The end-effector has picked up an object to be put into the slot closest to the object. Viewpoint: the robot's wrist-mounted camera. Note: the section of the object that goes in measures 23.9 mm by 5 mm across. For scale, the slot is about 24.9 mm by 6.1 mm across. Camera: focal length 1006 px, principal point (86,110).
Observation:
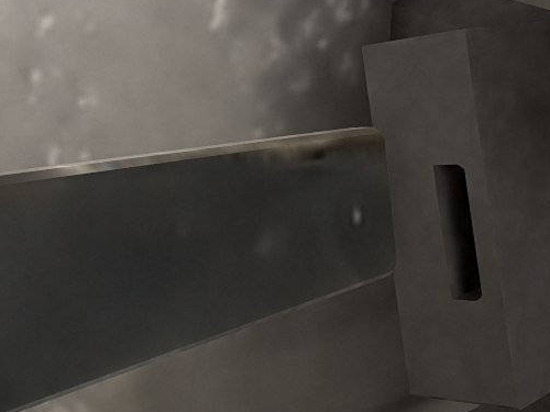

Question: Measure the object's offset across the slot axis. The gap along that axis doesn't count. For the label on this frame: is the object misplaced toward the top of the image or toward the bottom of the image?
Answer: Top
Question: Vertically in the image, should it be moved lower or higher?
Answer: Lower
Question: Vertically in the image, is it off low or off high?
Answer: High
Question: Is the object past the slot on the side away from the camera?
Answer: No
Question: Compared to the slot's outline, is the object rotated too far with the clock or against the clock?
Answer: with
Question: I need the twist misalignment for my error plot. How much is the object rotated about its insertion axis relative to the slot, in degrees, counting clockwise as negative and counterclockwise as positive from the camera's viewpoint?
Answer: -2°
